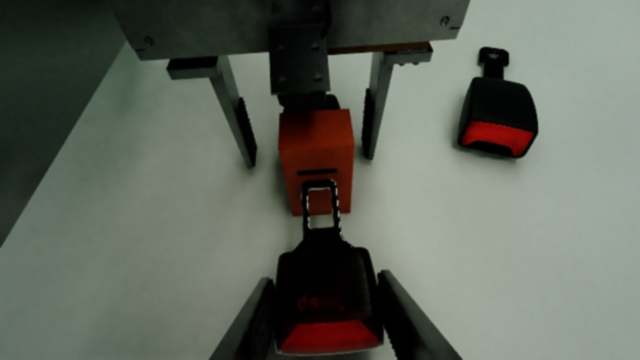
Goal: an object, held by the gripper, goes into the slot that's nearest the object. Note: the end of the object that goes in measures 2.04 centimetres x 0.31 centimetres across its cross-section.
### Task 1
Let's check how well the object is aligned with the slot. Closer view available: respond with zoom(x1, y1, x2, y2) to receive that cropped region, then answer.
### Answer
zoom(220, 140, 410, 330)
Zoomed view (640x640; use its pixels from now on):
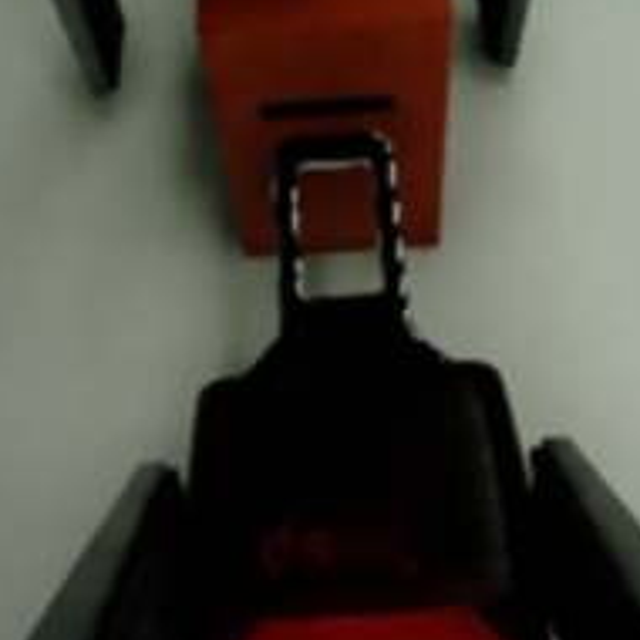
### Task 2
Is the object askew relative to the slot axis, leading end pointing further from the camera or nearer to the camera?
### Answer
nearer
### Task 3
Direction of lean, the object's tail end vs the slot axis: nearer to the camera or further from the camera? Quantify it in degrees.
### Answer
further, 12.6°
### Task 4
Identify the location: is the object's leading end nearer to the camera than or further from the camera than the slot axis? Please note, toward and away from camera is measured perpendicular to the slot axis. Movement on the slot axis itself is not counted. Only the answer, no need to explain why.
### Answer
nearer
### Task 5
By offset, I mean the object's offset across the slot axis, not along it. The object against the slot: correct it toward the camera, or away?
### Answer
away
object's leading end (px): x=332, y=136
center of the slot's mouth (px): x=327, y=107
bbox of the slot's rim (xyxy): [265, 96, 388, 119]
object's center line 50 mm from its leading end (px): x=352, y=437
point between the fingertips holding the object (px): x=359, y=528
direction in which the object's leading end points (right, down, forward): [-0.06, -0.91, 0.41]
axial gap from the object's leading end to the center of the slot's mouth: 7 mm
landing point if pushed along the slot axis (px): x=330, y=102
